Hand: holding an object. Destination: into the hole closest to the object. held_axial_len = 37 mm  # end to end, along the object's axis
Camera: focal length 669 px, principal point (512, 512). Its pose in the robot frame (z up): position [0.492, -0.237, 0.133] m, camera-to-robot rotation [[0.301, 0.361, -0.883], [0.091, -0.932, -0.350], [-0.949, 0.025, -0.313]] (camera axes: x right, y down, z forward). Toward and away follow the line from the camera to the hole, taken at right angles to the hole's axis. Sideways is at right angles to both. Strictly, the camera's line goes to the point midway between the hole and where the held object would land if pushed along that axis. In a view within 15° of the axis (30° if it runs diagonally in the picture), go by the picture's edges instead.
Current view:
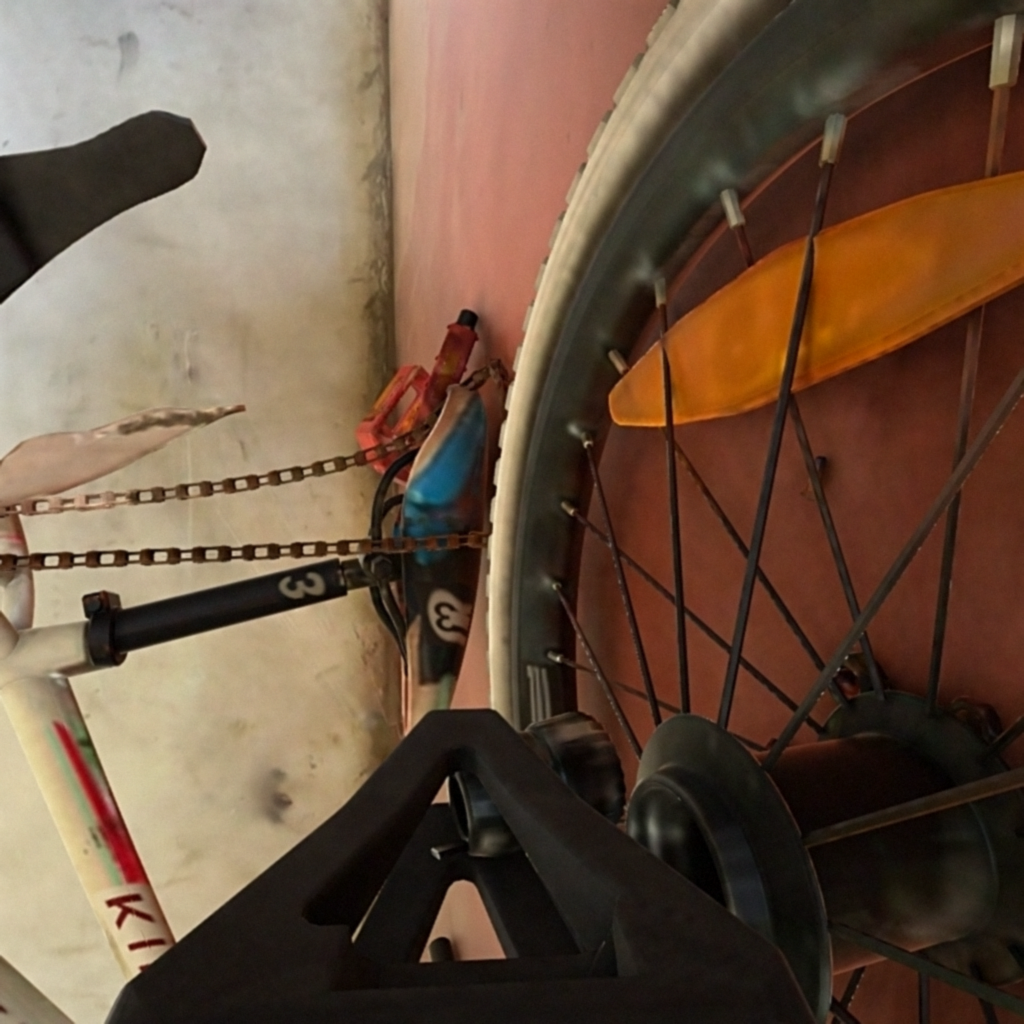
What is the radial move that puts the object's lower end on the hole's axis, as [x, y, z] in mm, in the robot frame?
[20.9, -10.5, 0.0]
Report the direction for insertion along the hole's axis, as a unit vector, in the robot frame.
[0.00, 0.00, -1.00]
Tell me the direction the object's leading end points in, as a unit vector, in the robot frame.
[-0.08, 0.07, -0.99]
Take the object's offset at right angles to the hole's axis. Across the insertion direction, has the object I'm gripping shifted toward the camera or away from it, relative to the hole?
It has shifted away from the camera.
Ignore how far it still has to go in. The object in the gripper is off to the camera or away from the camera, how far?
Away from the camera, 6 mm.
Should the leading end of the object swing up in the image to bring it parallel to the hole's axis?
no
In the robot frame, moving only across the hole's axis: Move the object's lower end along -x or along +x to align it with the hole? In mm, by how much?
+x, 21 mm
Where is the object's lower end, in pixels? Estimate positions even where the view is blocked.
(600, 766)
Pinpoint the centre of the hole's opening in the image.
(670, 882)
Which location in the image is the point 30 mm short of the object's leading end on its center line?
(463, 805)
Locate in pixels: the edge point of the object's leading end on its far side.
(581, 774)
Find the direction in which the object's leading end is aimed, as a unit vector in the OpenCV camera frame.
[0.93, -0.12, 0.36]
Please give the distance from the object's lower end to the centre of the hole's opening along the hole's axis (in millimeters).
7 mm
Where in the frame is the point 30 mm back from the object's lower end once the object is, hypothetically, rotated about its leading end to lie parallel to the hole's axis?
(460, 788)
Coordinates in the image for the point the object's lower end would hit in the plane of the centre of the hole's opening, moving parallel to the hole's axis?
(628, 761)
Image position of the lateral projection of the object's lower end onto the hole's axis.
(639, 889)
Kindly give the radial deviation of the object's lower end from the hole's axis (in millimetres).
23 mm
